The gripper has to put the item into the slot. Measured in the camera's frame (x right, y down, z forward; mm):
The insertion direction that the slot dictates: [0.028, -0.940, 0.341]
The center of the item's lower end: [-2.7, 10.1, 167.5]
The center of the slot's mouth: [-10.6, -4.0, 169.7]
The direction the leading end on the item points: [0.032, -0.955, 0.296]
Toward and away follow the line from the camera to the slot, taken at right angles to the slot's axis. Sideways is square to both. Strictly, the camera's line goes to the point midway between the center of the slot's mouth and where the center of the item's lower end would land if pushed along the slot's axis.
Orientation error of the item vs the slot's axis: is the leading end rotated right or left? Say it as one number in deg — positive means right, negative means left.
0
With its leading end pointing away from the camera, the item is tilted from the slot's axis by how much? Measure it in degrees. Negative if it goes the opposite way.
-3
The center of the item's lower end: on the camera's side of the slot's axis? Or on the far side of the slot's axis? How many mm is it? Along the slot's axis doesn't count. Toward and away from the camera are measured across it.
far side, 2 mm
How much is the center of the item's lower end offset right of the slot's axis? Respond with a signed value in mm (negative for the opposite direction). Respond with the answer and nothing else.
+8
